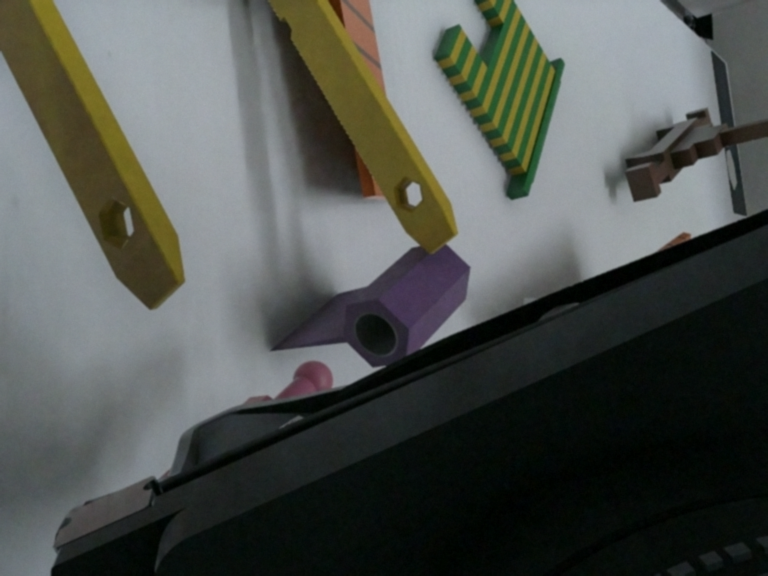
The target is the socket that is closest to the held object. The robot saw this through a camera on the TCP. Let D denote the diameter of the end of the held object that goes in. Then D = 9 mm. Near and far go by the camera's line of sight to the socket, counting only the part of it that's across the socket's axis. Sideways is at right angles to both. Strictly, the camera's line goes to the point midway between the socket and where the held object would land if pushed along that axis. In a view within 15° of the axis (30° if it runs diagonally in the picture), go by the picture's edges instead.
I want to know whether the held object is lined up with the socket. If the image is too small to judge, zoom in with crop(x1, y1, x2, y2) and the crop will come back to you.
crop(280, 300, 420, 440)
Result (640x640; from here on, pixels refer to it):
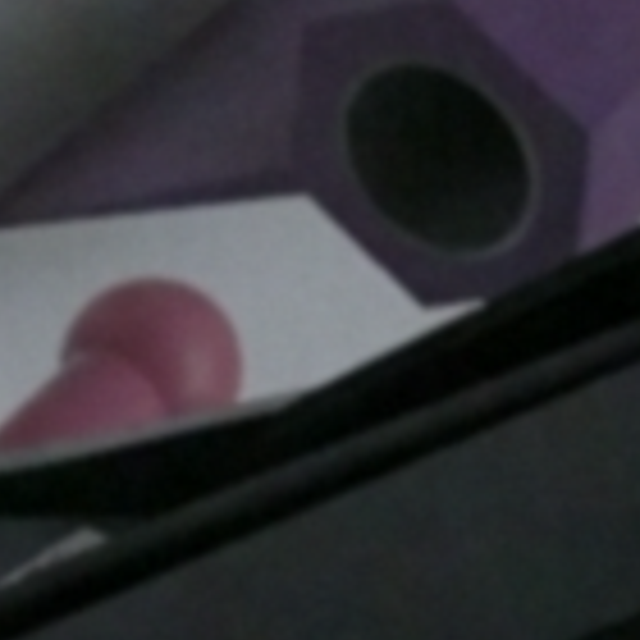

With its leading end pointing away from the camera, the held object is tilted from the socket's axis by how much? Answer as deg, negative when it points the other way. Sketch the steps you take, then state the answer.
Leading end at x=199, y=322
10 mm back along its center line: x=88, y=428
If it were straight, that would be at x=87, y=427
The difference has a component of 0.4 px away from the camera
At about 14.17 px/mm, that's 0.4 / 14.17 = 0.0 mm
Its rear end leans asin(0.0 / 10) = 0° that way
Answer: 0

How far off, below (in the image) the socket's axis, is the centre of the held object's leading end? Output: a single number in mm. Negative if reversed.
-2.4

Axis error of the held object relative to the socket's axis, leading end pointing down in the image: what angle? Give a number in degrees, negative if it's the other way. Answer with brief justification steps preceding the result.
Leading end at x=199, y=322
10 mm back along its center line: x=88, y=428
If it were straight, that would be at x=87, y=427
The difference has a component of 0.6 px down in the image
At about 21.11 px/mm, that's 0.6 / 21.11 = 0.0 mm
Its rear end leans asin(0.0 / 10) = 0° that way
Answer: 0
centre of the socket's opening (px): x=436, y=158
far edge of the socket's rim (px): x=380, y=211
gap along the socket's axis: 20.5 mm
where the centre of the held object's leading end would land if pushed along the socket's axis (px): x=403, y=128
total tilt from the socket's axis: 0 degrees
